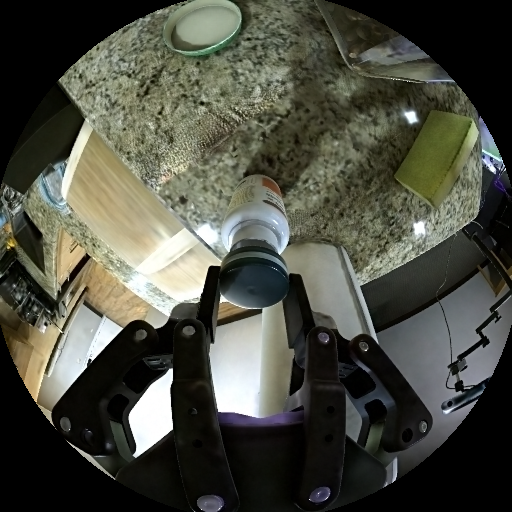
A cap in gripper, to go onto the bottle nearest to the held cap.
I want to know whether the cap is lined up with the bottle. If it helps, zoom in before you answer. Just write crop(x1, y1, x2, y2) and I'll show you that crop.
crop(200, 190, 320, 310)
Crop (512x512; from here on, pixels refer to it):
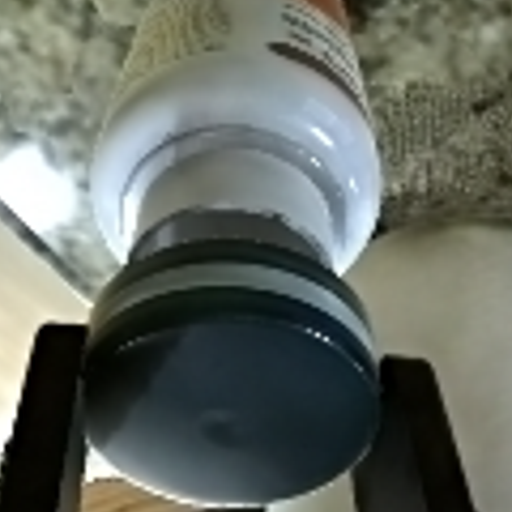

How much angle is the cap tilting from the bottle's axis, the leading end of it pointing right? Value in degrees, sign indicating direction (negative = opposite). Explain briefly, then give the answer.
Leading end at [229, 351]
10 mm back along its center line: [226, 406]
If it were straight, that would be at [226, 406]
The difference has a component of 0.3 px right
At about 7.7 px/mm, that's 0.3 / 7.7 = 0.0 mm
Its tail end leans asin(0.0 / 10) = 0° that way
=> 0

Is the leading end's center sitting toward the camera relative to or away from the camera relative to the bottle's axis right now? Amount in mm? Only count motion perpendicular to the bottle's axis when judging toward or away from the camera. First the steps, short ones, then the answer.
Leading end at [229, 351], bottle at [229, 289]
Gap along the axis ≈ 11.1 mm
Pushed straight on, it lands at [232, 297]
Its miss has a component of 7.8 px away from the camera
Scale that way ≈ 5.0 px/mm
Offset = 7.8 / 5.0 = 1.6 mm
=> 1.6 mm away

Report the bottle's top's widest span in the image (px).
214

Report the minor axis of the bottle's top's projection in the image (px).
160

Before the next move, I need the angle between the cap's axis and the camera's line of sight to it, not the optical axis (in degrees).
45

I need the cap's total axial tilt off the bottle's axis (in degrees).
1
